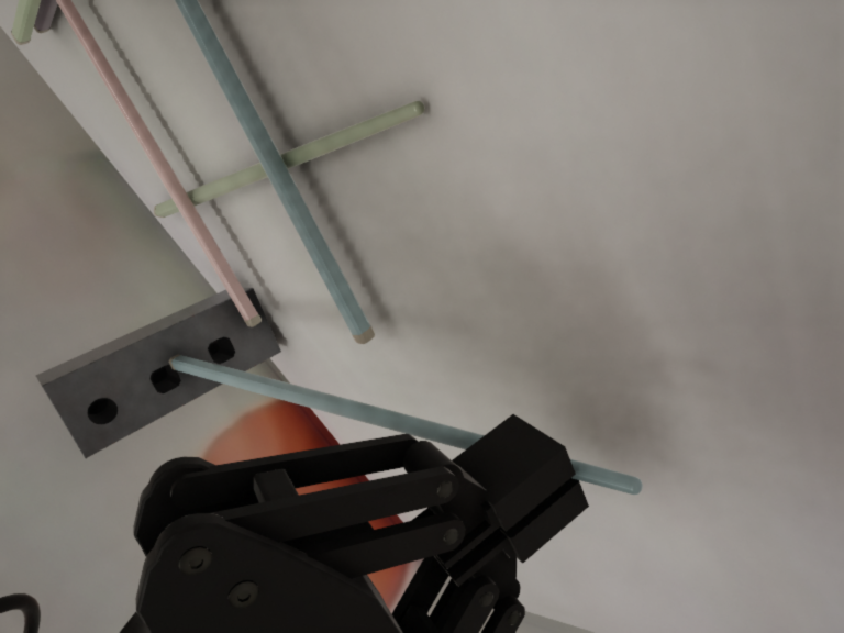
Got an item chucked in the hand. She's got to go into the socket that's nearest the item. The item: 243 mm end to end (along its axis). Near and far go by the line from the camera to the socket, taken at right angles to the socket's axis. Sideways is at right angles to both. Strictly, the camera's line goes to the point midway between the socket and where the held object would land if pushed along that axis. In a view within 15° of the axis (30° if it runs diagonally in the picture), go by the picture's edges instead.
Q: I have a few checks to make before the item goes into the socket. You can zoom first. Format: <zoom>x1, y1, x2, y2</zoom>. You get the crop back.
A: <zoom>110, 300, 220, 410</zoom>
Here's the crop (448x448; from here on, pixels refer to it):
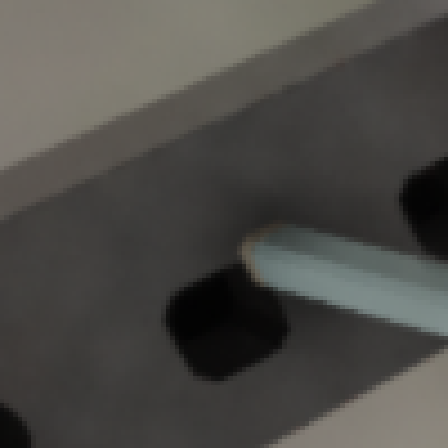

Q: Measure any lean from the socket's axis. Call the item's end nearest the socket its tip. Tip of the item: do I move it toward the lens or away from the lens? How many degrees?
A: Away from the lens, 5°

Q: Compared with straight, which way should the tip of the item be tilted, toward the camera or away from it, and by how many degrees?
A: Away from the camera, 5°

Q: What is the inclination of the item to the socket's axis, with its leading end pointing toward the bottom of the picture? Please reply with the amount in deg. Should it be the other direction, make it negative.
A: 3

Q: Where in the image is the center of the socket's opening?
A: [227, 322]

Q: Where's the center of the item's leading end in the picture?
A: [270, 253]

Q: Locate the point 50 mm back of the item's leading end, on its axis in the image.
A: [443, 300]

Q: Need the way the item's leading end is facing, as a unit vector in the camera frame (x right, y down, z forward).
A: [-0.69, -0.04, 0.72]

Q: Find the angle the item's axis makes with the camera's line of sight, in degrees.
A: 21°

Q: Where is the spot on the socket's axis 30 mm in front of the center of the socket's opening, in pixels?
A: [296, 358]

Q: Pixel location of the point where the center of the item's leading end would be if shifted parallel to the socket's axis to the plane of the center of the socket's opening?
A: [268, 252]

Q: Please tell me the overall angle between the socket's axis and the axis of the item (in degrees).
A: 6°
